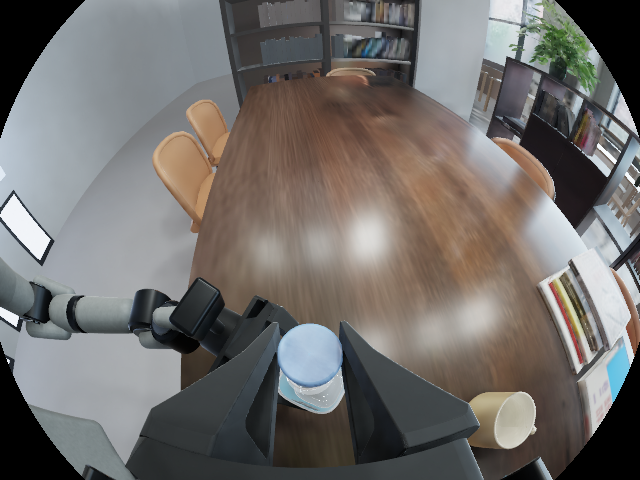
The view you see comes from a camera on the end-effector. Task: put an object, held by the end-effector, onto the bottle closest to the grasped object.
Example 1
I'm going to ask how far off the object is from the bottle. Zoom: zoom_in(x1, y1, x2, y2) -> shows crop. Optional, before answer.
zoom_in(250, 280, 370, 400)
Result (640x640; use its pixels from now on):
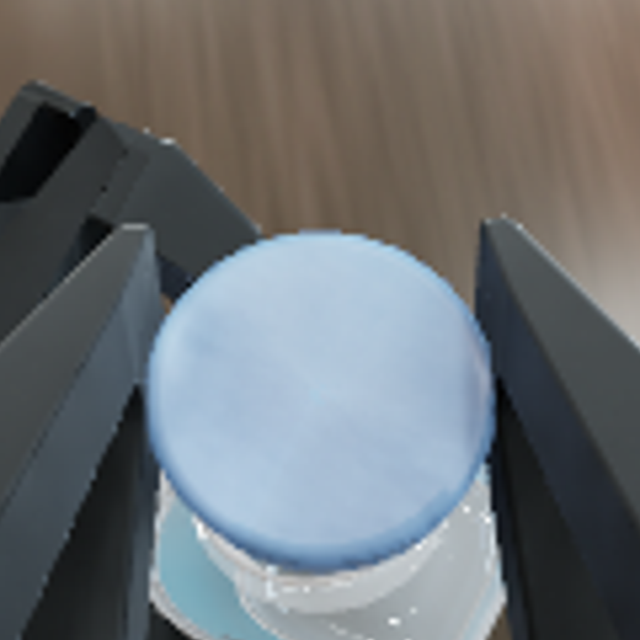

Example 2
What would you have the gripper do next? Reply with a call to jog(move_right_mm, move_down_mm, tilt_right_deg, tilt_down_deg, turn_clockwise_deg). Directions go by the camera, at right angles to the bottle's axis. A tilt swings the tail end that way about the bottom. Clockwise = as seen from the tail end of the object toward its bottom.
jog(-3.8, 2.6, -4, 0, 0)

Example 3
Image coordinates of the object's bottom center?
[323, 421]

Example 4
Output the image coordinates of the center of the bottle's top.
[304, 471]

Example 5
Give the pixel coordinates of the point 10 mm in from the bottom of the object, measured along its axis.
[321, 403]

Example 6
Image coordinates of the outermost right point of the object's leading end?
[482, 420]

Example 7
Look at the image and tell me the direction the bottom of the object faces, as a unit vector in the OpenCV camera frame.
[-0.02, 0.63, 0.78]

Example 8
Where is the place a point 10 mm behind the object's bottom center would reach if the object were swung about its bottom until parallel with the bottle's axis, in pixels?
[313, 403]

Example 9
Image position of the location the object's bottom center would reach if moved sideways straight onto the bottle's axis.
[283, 446]

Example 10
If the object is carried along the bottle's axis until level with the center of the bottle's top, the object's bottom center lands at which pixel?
[339, 449]
